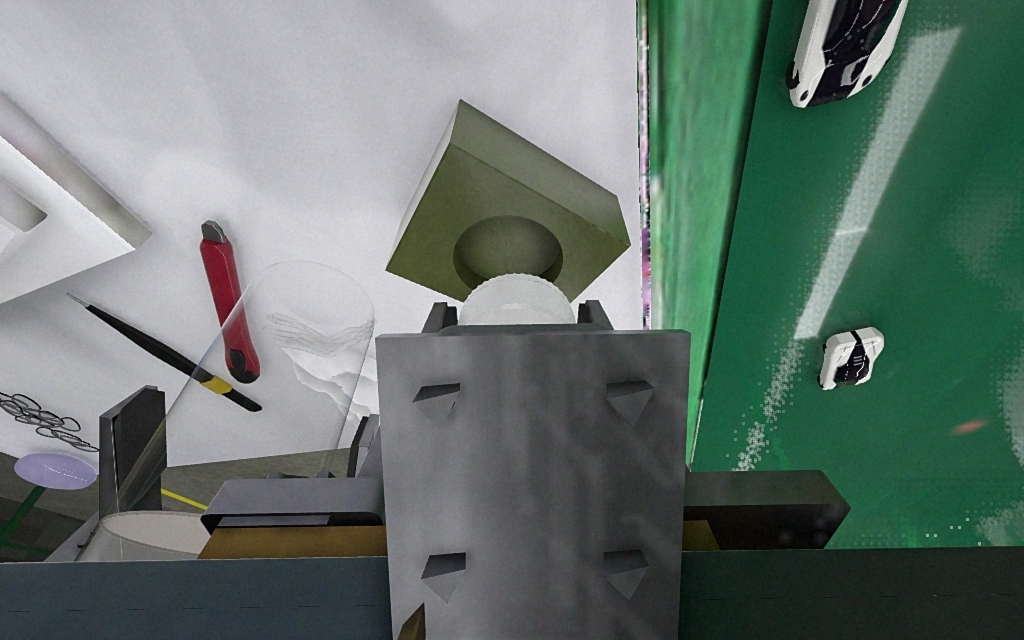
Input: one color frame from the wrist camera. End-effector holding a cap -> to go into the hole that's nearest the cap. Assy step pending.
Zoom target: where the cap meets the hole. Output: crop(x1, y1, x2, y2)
crop(390, 190, 630, 430)
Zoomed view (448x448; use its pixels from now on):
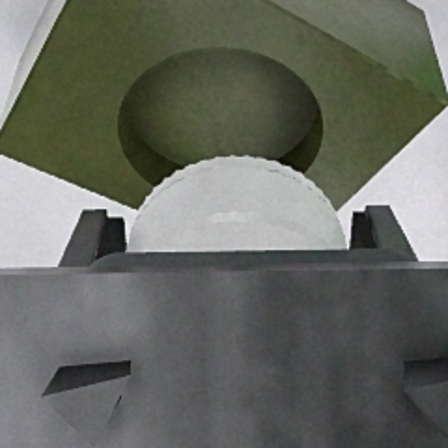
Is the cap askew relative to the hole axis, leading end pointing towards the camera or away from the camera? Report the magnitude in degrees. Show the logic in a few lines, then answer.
Leading end at [236, 248]
10 mm back along its center line: [237, 282]
If it were straight, that would be at [236, 292]
The difference has a component of 8.7 px towards the camera
At about 3.61 px/mm, that's 8.7 / 3.61 = 2.4 mm
Its rear end leans asin(2.4 / 10) = 14° that way, so its leading end points away from the camera
Final answer: Away, 14°
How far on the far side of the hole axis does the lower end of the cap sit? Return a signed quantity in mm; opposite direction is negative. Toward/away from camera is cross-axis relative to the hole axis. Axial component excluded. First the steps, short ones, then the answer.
Leading end at [236, 248], hole at [220, 134]
Gap along the axis ≈ 30.6 mm
Pushed straight in, it lands at [236, 137]
Its miss has a component of 2.5 px away from the camera
Scale that way ≈ 3.7 px/mm
Offset = 2.5 / 3.7 = 0.7 mm
Final answer: +0.7
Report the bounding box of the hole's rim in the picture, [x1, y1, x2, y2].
[117, 47, 323, 205]
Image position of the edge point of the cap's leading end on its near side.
[238, 154]
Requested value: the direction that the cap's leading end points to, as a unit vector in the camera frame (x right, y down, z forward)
[-0.01, -0.57, 0.82]
